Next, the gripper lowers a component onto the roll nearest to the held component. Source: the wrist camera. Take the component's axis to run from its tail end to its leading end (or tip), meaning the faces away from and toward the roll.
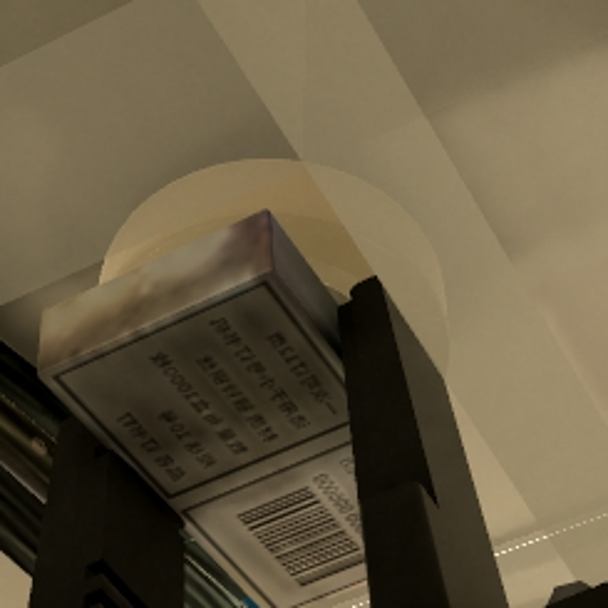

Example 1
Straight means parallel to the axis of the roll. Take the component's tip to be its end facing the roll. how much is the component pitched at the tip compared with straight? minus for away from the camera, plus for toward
+3°
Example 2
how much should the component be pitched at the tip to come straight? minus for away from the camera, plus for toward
-3°
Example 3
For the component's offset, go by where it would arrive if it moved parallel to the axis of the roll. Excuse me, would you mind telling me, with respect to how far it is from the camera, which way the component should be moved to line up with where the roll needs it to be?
Farther from the camera
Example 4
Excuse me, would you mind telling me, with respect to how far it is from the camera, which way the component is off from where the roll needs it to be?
Too near the camera
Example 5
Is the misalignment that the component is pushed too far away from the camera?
No
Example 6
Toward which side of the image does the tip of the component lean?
Left
